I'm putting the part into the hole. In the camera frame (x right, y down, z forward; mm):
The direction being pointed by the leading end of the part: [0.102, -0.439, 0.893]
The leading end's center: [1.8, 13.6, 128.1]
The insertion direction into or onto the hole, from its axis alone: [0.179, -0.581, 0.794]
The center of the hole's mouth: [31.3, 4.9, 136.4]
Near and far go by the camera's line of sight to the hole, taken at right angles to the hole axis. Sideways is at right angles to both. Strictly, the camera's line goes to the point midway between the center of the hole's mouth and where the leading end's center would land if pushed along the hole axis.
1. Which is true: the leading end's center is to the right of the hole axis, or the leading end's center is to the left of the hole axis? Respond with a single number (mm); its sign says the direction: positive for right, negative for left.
-26.9
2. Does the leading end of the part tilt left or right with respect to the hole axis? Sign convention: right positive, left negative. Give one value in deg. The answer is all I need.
-4
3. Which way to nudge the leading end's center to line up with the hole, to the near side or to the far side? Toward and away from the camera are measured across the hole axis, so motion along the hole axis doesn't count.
near side
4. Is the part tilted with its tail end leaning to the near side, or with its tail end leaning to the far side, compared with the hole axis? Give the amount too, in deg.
near side, 10°
